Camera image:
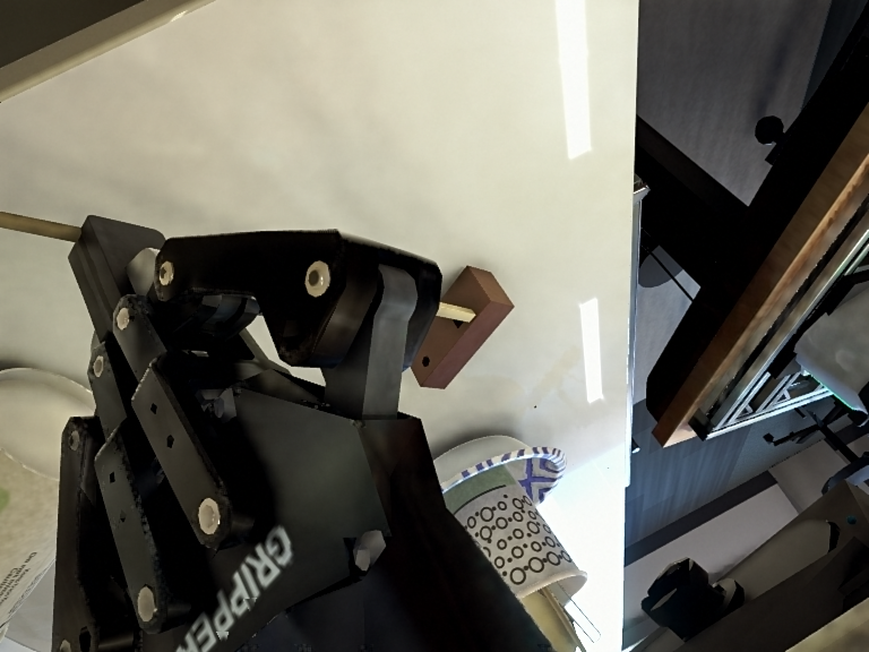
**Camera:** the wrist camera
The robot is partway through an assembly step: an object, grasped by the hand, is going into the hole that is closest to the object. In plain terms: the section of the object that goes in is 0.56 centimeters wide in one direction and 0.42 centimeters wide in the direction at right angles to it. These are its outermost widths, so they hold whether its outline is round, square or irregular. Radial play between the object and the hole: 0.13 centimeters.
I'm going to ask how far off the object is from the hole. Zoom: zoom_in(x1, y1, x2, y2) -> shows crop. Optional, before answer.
zoom_in(390, 270, 510, 390)
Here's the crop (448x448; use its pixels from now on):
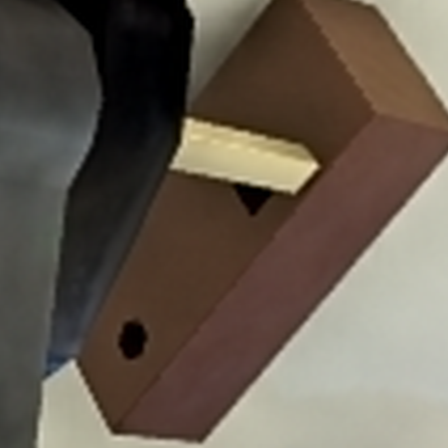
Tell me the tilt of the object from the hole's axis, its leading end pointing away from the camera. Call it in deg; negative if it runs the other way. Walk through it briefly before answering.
Leading end at (297, 168)
20 mm back along its center line: (213, 151)
If it were straight, that would be at (191, 145)
The difference has a component of 20.7 px towards the camera
At about 5.06 px/mm, that's 20.7 / 5.06 = 4.1 mm
Its back end leans asin(4.1 / 20) = 12° that way, so its leading end points away from the camera
So: 12
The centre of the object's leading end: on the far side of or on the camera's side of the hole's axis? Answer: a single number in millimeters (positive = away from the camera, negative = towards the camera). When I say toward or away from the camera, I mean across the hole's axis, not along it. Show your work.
Leading end at (297, 168), hole at (258, 182)
Gap along the axis ≈ 1.8 mm
Pushed straight in, it lands at (306, 170)
Its miss has a component of 44.9 px towards the camera
Scale that way ≈ 4.96 px/mm
Offset = 44.9 / 4.96 = 9.1 mm
So: -9.1
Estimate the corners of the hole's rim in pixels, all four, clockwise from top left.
(264, 145), (284, 179), (252, 219), (232, 186)
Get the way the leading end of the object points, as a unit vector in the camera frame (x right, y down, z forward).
[0.60, 0.10, 0.80]
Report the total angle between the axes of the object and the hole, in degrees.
12°
